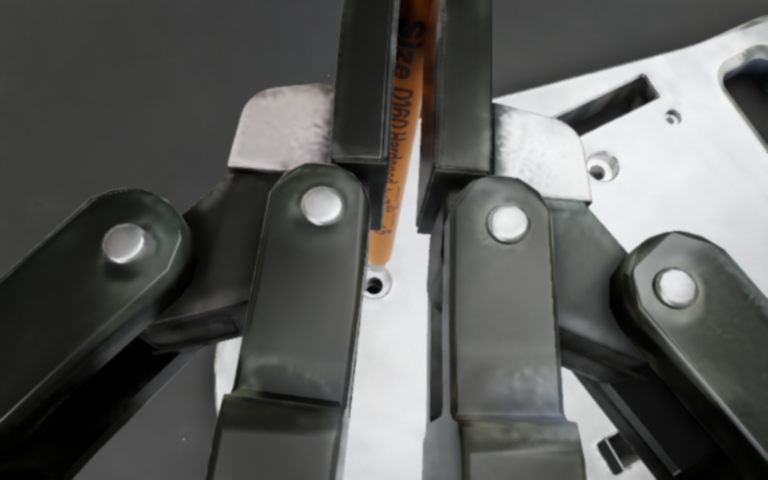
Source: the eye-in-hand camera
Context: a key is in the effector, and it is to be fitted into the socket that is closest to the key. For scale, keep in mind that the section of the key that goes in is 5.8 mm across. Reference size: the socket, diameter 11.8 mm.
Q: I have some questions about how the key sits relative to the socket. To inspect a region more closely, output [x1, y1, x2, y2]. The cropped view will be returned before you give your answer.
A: [320, 190, 460, 330]
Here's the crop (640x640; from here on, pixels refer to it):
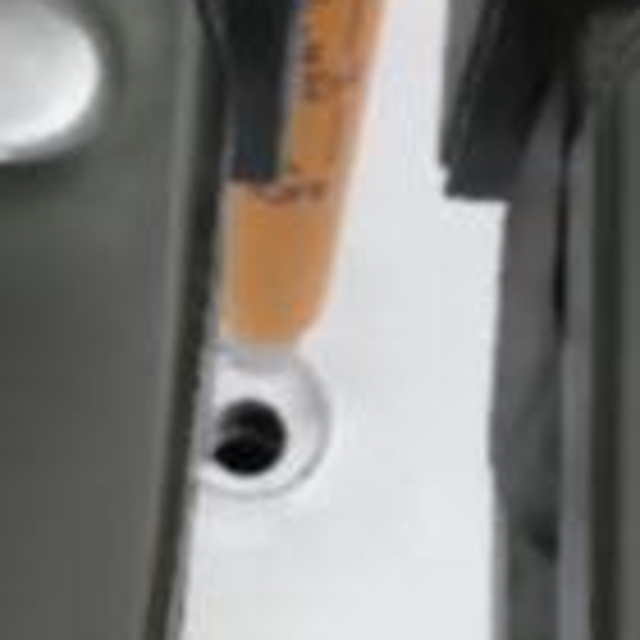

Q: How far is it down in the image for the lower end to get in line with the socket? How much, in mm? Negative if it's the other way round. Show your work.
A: Lower end at x=259, y=348, socket at x=249, y=418
Gap along the axis ≈ 38.7 mm
Pushed straight in, it lands at x=246, y=474
Its miss has a component of 56.1 px down in the image
Scale that way ≈ 12.35 px/mm
Offset = 56.1 / 12.35 = 4.5 mm
=> -4.5

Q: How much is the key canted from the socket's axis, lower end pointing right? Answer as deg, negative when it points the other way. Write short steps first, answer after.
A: Lower end at x=259, y=348
30 mm back along its center line: x=284, y=172
If it were straight, that would be at x=273, y=215
The difference has a component of 10.4 px right
At about 17.22 px/mm, that's 10.4 / 17.22 = 0.6 mm
Its upper end leans asin(0.6 / 30) = 1° that way, so its lower end points left
=> -1

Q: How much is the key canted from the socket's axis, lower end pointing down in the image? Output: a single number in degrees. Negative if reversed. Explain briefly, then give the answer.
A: Lower end at x=259, y=348
30 mm back along its center line: x=284, y=172
If it were straight, that would be at x=273, y=215
The difference has a component of 43.9 px up in the image
At about 16.41 px/mm, that's 43.9 / 16.41 = 2.7 mm
Its upper end leans asin(2.7 / 30) = 5° that way, so its lower end points down in the image
=> 5
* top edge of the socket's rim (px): x=249, y=345
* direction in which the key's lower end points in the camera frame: [-0.06, 0.38, 0.92]
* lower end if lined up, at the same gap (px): x=263, y=283
